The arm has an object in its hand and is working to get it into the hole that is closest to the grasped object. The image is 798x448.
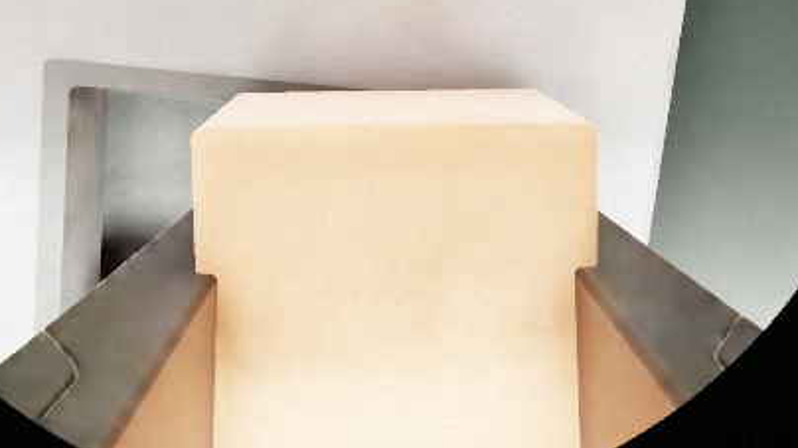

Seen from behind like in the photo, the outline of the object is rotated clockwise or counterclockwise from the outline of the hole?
counterclockwise
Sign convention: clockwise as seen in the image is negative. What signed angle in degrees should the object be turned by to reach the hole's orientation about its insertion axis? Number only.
-6
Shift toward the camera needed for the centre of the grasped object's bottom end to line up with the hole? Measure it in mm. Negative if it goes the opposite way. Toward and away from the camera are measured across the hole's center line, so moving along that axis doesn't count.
-6
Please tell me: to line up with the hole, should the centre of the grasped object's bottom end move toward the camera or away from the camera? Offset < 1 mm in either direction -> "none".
away
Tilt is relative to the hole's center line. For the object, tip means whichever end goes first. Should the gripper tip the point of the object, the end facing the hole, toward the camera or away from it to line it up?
Toward the camera
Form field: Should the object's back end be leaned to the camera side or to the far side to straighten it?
The back end should be leaned 6° to the far side.
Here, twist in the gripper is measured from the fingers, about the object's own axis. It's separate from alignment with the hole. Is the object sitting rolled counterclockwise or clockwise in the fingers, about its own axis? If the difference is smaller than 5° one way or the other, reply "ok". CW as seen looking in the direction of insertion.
ok
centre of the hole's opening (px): (218, 247)
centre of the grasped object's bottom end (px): (392, 238)
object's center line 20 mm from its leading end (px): (396, 281)
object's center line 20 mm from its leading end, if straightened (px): (394, 300)
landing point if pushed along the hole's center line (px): (391, 232)
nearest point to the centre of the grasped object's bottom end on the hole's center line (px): (216, 254)
